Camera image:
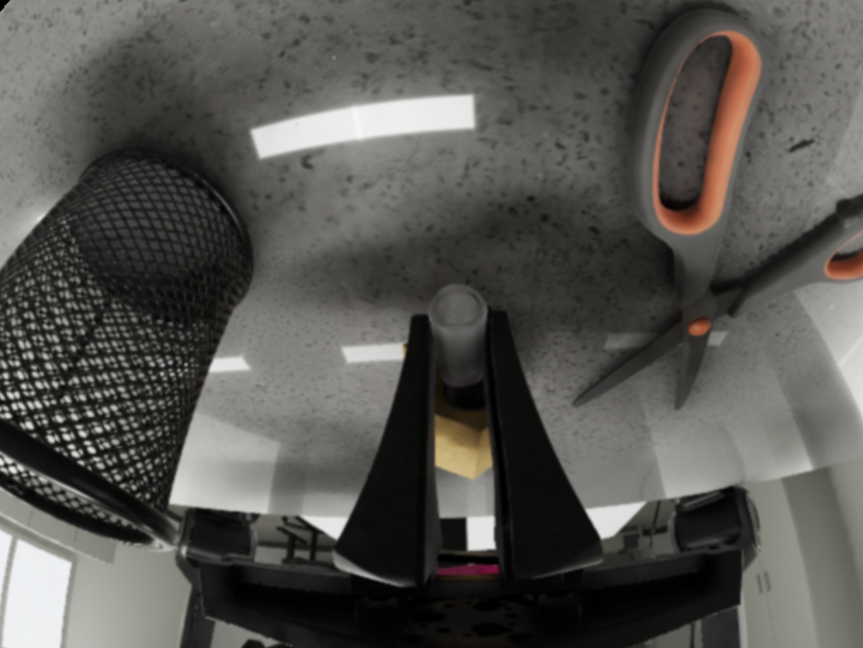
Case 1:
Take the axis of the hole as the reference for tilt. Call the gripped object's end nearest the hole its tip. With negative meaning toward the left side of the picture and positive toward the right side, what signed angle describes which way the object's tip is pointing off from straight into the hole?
+4°
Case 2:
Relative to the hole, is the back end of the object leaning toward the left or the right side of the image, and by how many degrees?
Toward the left side, 4 degrees
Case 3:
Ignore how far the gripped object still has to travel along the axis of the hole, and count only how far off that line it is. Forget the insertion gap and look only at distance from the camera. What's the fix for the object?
Move it toward the camera.
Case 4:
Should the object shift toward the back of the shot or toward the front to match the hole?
Toward the front
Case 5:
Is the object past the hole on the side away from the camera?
Yes
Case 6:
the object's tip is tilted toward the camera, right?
no
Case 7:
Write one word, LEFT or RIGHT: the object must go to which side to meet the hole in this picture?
RIGHT
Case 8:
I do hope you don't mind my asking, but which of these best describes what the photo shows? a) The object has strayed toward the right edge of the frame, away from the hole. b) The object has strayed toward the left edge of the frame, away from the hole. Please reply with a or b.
b
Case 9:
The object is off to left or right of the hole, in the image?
Left
